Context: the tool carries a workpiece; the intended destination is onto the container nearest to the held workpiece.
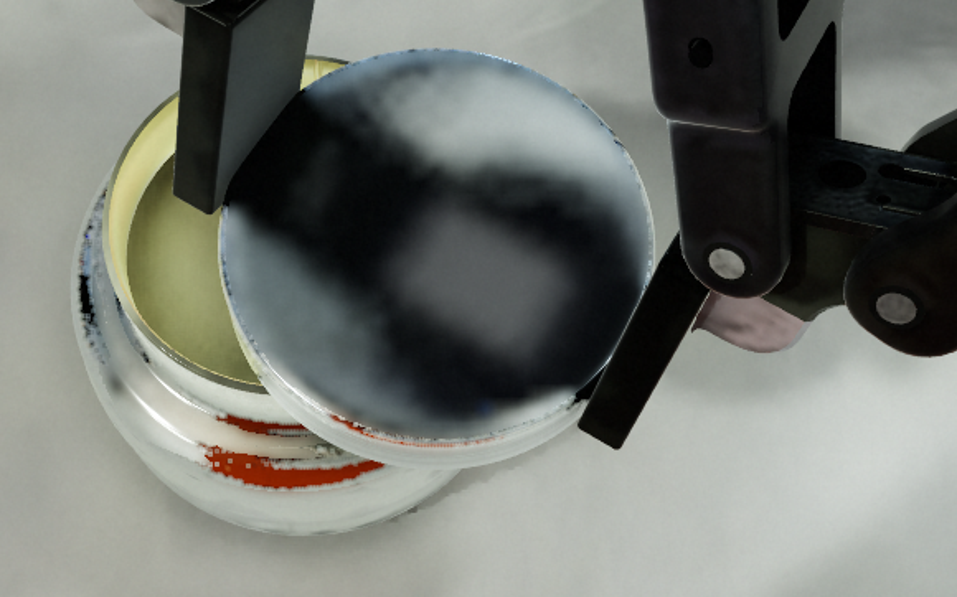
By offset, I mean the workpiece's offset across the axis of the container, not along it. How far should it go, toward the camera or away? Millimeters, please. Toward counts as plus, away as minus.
-12.0 mm
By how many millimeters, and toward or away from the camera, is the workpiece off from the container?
12.0 mm toward the camera.
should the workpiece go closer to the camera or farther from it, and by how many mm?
farther from the camera, 12.0 mm
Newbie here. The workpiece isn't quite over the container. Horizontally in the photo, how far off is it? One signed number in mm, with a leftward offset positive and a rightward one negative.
-21.8 mm
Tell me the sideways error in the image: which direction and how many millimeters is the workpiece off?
Right, 21.8 mm
